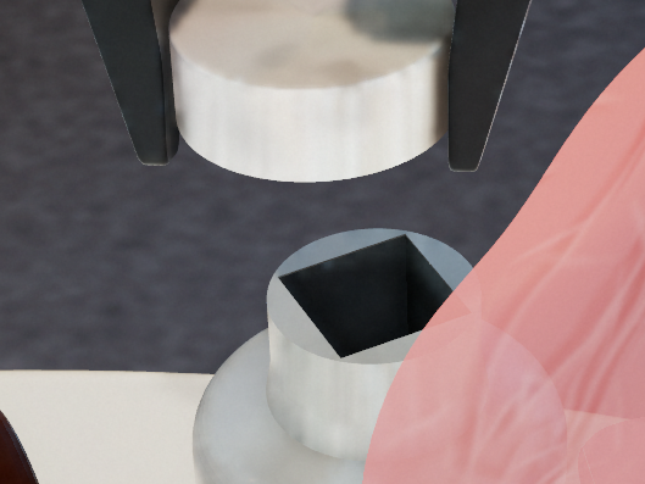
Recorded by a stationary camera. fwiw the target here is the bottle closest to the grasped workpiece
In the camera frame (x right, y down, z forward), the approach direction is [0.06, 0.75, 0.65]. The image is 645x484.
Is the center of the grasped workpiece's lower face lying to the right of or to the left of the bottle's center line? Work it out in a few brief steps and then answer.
Lower end at (316,106), bottle at (373,294)
Gap along the axis ≈ 30.3 mm
Pushed straight on, it lands at (324,274)
Its miss has a component of 48.0 px to the left
Scale that way ≈ 6.87 px/mm
Offset = 48.0 / 6.87 = 7.0 mm
=> Left
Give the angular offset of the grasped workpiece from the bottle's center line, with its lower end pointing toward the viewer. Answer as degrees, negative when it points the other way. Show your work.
Lower end at (316,106)
10 mm back along its center line: (313,44)
If it were straight, that would be at (313,47)
The difference has a component of 3.6 px away from the viewer
At about 4.15 px/mm, that's 3.6 / 4.15 = 0.9 mm
Its tail end leans asin(0.9 / 10) = 5° that way, so its lower end points toward the viewer
=> 5
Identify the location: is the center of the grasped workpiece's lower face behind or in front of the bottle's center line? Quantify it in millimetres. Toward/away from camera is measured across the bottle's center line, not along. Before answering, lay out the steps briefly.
Lower end at (316,106), bottle at (373,294)
Gap along the axis ≈ 30.3 mm
Pushed straight on, it lands at (324,274)
Its miss has a component of 22.0 px away from the viewer
Scale that way ≈ 4.33 px/mm
Offset = 22.0 / 4.33 = 5.1 mm
=> Behind, 5.1 mm
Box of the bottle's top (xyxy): [267, 229, 479, 363]
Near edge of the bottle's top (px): (377,364)
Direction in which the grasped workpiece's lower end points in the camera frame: [0.06, 0.81, 0.59]
